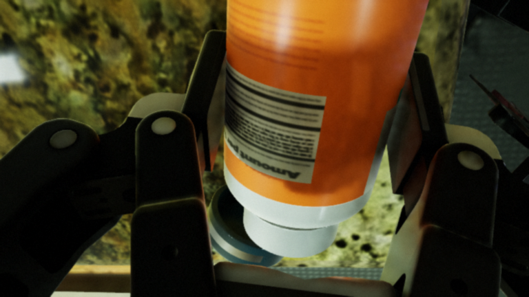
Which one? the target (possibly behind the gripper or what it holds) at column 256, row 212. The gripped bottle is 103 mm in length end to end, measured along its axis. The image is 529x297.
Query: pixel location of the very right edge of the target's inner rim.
(292, 231)
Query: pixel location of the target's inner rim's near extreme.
(241, 237)
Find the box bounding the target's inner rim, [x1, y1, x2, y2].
[217, 184, 293, 244]
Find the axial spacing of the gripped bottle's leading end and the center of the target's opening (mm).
18.2 mm
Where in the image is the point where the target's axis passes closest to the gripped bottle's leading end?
(271, 181)
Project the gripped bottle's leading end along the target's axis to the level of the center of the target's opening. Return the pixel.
(272, 252)
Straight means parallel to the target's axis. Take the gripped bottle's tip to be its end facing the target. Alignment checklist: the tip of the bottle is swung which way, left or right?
right
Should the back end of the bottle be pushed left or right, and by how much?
Right, 15°
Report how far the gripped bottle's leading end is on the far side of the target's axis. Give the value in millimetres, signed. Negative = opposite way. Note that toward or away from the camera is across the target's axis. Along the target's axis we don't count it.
-16.7
